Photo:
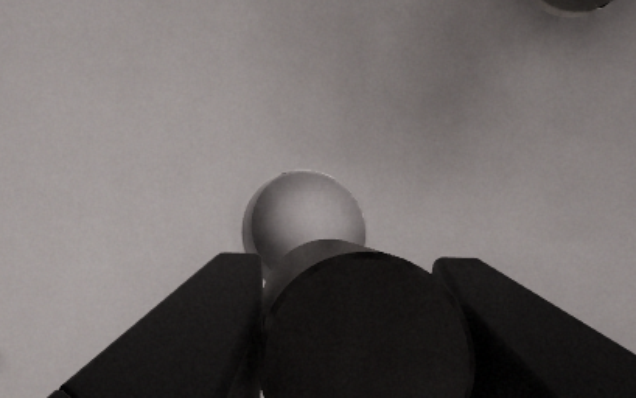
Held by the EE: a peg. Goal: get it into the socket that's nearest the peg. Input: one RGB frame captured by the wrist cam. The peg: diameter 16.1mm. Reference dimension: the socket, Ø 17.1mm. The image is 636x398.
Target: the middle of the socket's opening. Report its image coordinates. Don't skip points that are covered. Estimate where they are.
(303, 232)
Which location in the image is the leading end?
(329, 308)
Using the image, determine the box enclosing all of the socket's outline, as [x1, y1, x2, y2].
[243, 170, 365, 294]
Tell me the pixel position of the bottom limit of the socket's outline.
(303, 295)
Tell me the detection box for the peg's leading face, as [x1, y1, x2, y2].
[260, 238, 399, 379]
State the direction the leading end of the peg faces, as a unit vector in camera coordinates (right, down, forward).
[0.01, 0.11, 0.99]
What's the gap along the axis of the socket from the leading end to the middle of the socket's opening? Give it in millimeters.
Hard to tell when looking along the axis: about 14 to 31 mm. A look from the side would settle it.
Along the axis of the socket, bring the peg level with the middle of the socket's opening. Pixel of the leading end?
(348, 275)
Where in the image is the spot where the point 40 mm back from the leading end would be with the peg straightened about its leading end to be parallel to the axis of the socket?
(280, 397)
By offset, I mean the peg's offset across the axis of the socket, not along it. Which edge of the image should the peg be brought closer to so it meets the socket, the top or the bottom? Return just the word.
top
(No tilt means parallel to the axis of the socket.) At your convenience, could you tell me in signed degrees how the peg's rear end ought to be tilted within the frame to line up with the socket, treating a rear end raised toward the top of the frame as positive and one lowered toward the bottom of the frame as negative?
-6°
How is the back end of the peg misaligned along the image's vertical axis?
Tilted up
